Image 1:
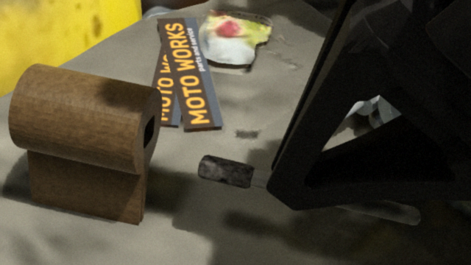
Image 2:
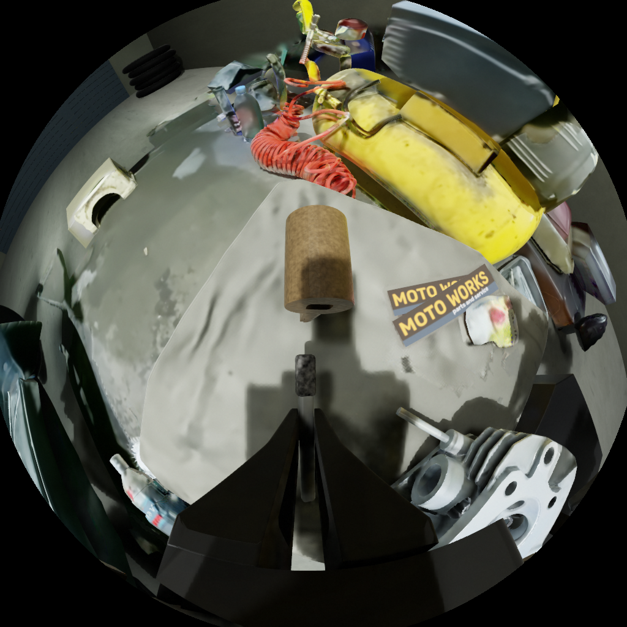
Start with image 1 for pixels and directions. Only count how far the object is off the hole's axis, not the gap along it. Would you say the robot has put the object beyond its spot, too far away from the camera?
No
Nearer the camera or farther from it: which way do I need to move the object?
Farther from it.
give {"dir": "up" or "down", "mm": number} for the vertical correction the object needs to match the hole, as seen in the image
{"dir": "up", "mm": 8.0}
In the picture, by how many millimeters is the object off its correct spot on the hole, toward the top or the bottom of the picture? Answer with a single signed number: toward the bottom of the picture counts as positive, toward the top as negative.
+8.0 mm
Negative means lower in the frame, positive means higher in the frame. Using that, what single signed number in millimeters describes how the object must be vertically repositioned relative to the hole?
+8.0 mm
